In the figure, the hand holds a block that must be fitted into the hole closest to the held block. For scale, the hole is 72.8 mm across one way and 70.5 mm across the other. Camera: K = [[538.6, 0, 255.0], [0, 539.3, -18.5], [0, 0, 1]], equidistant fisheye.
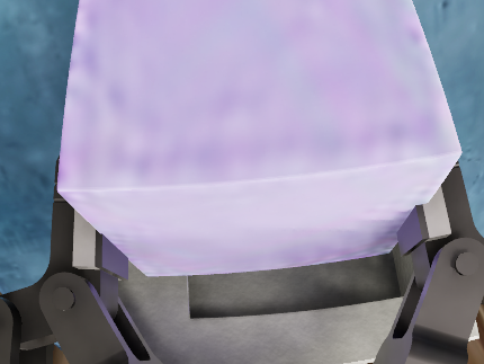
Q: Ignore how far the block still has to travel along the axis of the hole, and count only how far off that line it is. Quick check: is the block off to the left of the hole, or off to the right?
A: It's off to the left.

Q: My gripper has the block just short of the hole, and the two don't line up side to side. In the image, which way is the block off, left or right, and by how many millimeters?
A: Left, 15.9 mm

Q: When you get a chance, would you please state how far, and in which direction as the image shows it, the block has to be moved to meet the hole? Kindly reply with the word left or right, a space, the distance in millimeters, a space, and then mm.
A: right 15.9 mm

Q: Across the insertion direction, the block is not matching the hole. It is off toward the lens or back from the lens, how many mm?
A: Back from the lens, 4.8 mm.

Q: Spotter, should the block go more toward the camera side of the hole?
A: Yes

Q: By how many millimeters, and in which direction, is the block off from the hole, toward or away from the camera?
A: 4.8 mm away from the camera

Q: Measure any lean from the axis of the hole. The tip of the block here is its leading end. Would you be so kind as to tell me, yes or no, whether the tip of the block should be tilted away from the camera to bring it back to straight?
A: No

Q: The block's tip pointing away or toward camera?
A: away

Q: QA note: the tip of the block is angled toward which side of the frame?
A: Right

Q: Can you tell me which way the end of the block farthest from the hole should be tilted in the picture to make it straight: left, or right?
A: Right
